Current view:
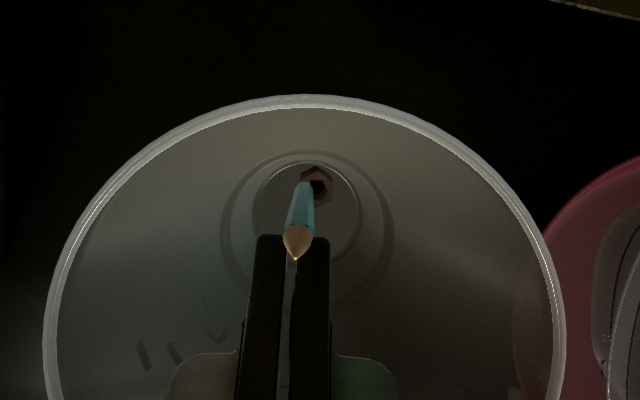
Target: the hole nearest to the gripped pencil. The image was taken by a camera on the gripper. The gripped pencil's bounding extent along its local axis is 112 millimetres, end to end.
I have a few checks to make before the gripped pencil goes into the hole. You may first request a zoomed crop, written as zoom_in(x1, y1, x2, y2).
zoom_in(250, 130, 350, 230)
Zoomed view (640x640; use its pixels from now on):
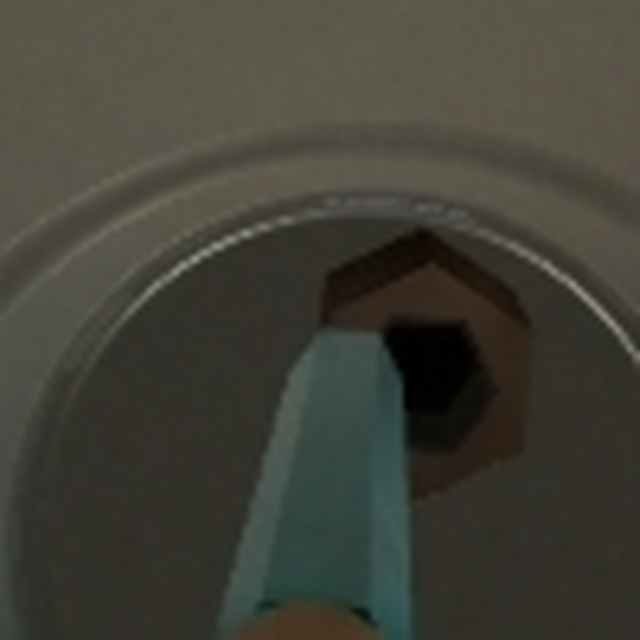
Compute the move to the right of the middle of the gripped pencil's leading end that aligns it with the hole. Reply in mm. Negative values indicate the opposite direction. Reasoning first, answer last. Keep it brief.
Leading end at x=346, y=379, hole at x=423, y=384
Gap along the axis ≈ 26.0 mm
Pushed straight in, it lands at x=347, y=336
Its miss has a component of 75.3 px to the left
Scale that way ≈ 14.0 px/mm
Offset = 75.3 / 14.0 = 5.4 mm
So: 5.4
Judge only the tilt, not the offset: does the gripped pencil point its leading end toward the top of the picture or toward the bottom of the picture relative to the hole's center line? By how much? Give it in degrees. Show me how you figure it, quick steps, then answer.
Leading end at x=346, y=379
50 mm back along its center line: x=340, y=526
If it were straight, that would be at x=341, y=501
The difference has a component of 25.2 px toward the bottom of the picture
At about 20.71 px/mm, that's 25.2 / 20.71 = 1.2 mm
Its back end leans asin(1.2 / 50) = 1° that way, so its leading end points toward the top of the picture
So: up, 1°
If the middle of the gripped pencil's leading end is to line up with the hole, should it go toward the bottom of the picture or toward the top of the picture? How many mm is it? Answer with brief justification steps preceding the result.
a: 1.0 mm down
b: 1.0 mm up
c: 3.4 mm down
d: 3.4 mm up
Leading end at x=346, y=379, hole at x=423, y=384
Gap along the axis ≈ 26.0 mm
Pushed straight in, it lands at x=347, y=336
Its miss has a component of 47.7 px toward the top of the picture
Scale that way ≈ 13.92 px/mm
Offset = 47.7 / 13.92 = 3.4 mm
So: c
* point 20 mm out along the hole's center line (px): x=429, y=420
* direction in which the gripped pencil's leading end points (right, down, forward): [-0.03, -0.16, 0.99]
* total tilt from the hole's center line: 1°
